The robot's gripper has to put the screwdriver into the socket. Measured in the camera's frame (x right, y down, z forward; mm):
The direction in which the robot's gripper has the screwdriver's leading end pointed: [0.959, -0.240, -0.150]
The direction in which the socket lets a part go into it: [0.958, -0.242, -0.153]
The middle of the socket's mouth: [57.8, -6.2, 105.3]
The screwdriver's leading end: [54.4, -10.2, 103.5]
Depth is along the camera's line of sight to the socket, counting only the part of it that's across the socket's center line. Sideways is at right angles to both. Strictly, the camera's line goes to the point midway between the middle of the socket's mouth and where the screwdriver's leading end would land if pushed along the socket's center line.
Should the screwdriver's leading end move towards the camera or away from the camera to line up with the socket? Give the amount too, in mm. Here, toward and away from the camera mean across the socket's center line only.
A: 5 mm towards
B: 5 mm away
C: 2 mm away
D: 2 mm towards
C
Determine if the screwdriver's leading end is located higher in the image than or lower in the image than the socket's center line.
higher
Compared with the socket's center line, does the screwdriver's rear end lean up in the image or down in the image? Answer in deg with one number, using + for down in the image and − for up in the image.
0
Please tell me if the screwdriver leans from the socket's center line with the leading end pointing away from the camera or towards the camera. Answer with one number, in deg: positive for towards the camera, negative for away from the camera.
0
